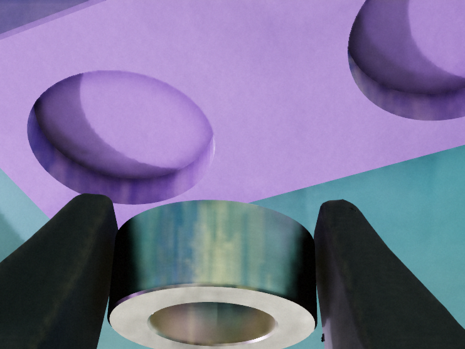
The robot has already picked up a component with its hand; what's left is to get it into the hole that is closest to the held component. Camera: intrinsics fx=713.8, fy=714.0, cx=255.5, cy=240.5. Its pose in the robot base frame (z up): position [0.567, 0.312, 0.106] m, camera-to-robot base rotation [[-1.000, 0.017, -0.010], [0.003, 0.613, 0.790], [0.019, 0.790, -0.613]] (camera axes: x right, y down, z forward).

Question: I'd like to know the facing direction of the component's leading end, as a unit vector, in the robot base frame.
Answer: [-0.03, -0.20, -0.98]
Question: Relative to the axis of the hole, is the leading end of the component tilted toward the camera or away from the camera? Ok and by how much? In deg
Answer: Toward, 12°
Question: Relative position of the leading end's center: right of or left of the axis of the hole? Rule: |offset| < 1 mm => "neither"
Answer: Right
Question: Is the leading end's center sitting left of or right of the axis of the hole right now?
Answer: Right
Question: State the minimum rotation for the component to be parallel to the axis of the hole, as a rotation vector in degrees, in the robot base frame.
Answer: [11, -2, 0]
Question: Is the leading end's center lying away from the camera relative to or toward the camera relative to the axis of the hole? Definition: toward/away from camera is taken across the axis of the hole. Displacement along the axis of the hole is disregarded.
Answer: Toward
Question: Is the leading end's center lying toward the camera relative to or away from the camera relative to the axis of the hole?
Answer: Toward
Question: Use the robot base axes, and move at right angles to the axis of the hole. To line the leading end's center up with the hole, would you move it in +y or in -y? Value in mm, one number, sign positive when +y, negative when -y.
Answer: 9
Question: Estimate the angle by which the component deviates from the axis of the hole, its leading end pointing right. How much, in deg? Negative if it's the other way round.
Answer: 0
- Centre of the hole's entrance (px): (122, 144)
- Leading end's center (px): (215, 247)
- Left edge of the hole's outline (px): (27, 135)
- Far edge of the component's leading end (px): (206, 285)
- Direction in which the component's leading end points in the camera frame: [0.01, -0.90, 0.44]
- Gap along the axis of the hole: 28 mm
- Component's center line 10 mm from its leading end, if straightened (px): (214, 315)
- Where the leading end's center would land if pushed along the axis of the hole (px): (218, 97)
